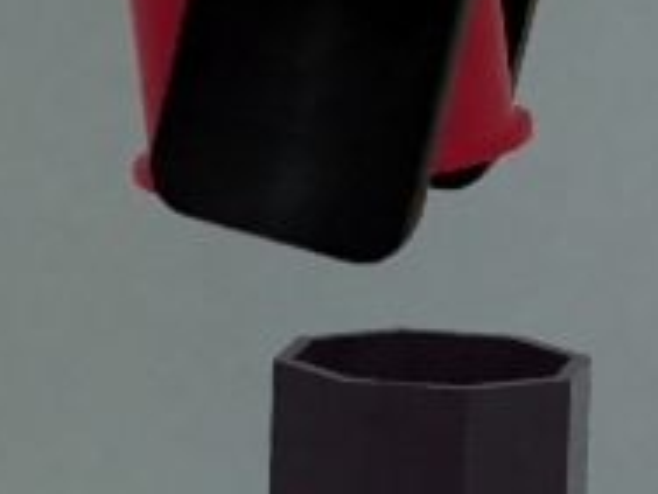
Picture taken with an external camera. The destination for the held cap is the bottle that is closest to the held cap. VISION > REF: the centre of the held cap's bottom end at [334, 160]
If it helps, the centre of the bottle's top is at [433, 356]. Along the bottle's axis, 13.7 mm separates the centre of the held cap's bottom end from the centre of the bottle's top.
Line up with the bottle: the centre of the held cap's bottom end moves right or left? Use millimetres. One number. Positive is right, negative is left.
8.6
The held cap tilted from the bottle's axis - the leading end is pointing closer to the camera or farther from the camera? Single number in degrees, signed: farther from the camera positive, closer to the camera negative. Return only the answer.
-1
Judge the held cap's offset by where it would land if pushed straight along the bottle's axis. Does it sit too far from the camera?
Yes.
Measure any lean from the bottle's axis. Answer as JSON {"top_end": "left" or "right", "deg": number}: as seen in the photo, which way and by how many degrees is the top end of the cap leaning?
{"top_end": "left", "deg": 9}
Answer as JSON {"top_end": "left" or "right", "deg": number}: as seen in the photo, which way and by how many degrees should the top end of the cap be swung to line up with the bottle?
{"top_end": "right", "deg": 9}
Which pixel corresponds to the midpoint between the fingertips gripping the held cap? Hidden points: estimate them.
[321, 198]
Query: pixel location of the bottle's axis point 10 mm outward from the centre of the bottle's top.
[438, 233]
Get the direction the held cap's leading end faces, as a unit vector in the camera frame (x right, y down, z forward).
[0.12, 0.98, 0.19]
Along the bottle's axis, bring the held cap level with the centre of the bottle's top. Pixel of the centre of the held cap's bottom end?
[328, 325]
